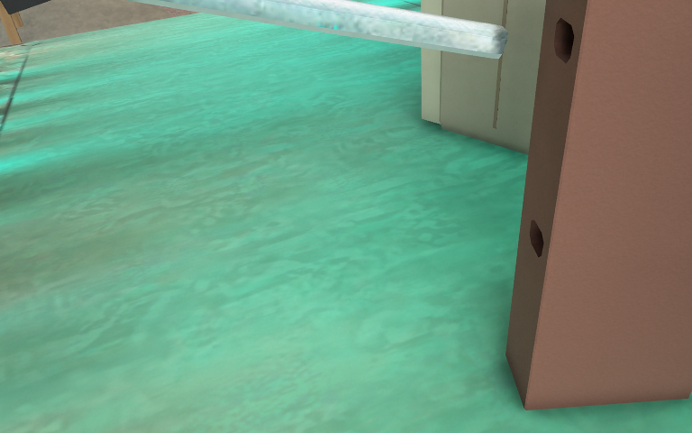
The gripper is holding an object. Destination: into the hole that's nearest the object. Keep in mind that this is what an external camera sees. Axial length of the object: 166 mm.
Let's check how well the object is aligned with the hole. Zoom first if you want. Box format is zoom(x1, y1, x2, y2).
zoom(310, 0, 620, 310)
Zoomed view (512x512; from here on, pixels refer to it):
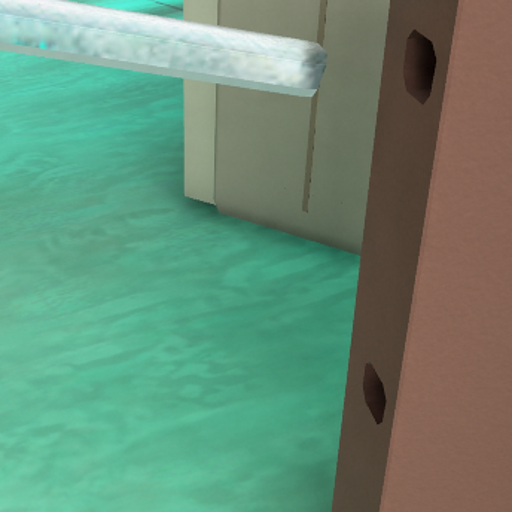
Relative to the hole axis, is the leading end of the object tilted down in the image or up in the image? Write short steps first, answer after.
Leading end at [315, 70]
30 mm back along its center line: [121, 37]
If it were straight, that would be at [117, 88]
The difference has a component of 49.8 px up in the image
At about 7.0 px/mm, that's 49.8 / 7.0 = 7.1 mm
Its rear end leans asin(7.1 / 30) = 14° that way, so its leading end points down in the image
Final answer: Down
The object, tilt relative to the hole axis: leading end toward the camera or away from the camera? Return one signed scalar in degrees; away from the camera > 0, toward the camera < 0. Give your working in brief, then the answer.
If it were straight, the object would be seen about 75° from end-on
It's seen about 71° from end-on
Its rear end leans 75 - 71 = 4° toward the camera, so its leading end points away from the camera
Final answer: 4
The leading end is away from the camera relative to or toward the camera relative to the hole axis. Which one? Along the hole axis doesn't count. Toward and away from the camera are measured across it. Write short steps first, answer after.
Leading end at [315, 70], hole at [418, 67]
Gap along the axis ≈ 13.1 mm
Pushed straight in, it lands at [402, 62]
Its miss has a component of 16.5 px away from the camera
Scale that way ≈ 2.53 px/mm
Offset = 16.5 / 2.53 = 6.5 mm
Final answer: Away
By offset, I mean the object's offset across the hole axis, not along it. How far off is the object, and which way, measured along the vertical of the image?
0.9 mm toward the top
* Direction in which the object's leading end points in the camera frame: [0.99, 0.12, 0.12]
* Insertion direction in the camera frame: [1.00, -0.08, -0.03]
